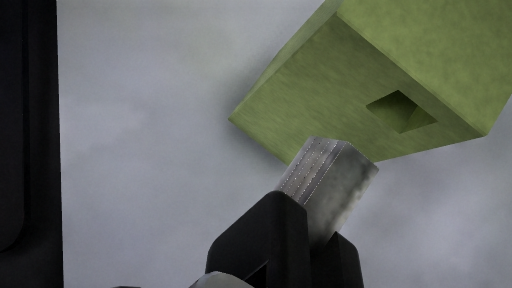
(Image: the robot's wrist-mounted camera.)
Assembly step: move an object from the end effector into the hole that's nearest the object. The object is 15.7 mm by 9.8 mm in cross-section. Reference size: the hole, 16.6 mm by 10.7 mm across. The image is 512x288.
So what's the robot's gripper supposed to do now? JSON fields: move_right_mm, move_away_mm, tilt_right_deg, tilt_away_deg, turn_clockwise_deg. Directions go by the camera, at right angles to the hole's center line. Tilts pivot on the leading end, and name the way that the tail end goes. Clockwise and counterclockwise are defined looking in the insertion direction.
{"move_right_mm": 5.4, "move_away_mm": 0.4, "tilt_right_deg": 0, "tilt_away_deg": -5, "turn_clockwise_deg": -15}

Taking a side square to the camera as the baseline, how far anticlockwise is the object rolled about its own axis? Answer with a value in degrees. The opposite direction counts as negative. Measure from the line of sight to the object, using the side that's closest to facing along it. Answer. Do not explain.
-29.7

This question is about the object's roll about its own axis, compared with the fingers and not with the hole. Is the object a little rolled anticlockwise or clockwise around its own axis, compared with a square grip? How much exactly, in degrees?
Clockwise, 2.8 degrees

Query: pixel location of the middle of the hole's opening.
(399, 113)

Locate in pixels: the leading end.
(344, 150)

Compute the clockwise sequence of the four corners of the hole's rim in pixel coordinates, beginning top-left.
(363, 106), (399, 89), (438, 121), (398, 134)

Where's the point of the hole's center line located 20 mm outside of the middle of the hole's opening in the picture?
(351, 186)

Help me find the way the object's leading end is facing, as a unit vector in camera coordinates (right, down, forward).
[0.57, -0.80, 0.17]

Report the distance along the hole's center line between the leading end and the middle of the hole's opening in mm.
14.2 mm

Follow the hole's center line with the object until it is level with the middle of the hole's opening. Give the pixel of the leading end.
(378, 99)

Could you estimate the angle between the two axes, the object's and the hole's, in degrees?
5.2 degrees
